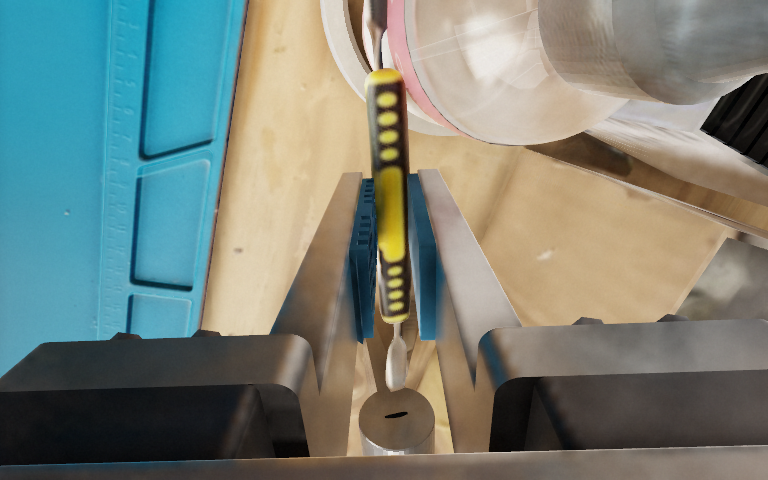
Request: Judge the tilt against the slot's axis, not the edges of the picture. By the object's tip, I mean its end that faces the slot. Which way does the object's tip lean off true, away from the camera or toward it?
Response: Away

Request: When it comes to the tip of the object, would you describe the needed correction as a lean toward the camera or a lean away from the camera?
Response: Toward

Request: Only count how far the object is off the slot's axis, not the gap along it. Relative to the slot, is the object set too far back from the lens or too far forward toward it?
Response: Too far back from the lens, 5 mm.

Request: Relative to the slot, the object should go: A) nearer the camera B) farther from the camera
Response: A

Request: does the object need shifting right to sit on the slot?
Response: no
